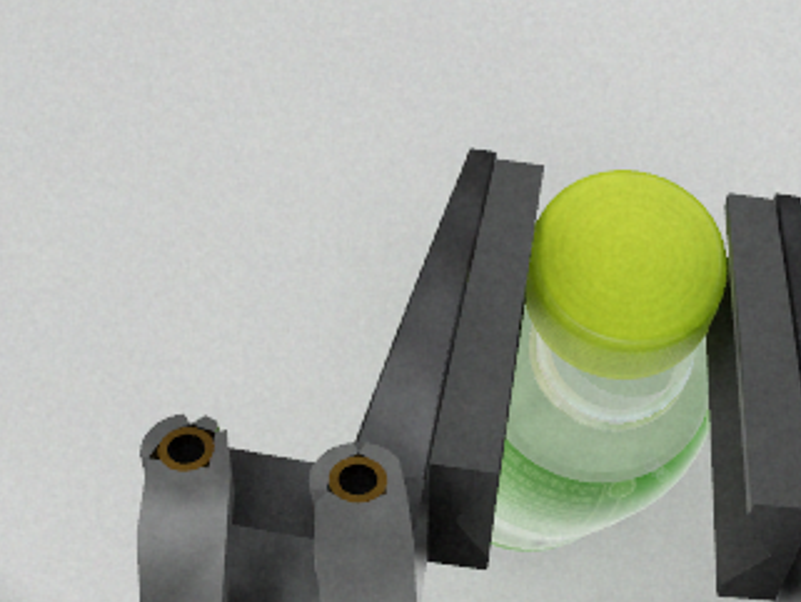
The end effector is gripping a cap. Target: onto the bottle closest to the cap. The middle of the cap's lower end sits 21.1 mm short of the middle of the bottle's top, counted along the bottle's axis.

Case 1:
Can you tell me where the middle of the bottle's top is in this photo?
(630, 326)
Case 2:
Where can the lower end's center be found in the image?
(620, 288)
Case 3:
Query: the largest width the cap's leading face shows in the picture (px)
193 px
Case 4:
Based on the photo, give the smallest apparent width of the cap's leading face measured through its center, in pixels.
175 px
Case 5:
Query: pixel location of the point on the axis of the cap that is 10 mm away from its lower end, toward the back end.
(628, 261)
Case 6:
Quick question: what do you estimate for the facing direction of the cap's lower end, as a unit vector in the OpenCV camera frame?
[-0.14, 0.45, 0.88]
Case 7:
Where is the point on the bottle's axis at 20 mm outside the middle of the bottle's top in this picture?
(658, 293)
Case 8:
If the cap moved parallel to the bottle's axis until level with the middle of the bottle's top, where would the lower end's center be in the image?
(594, 323)
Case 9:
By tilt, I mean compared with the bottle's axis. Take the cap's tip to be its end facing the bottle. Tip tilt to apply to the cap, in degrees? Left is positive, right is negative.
+6°
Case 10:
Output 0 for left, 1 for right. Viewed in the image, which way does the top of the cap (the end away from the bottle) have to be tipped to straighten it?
1
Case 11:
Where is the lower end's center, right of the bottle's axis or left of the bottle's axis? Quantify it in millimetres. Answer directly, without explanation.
Left, 6 mm
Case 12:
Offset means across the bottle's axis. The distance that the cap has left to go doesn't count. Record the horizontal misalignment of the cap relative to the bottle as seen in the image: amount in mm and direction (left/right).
6 mm left
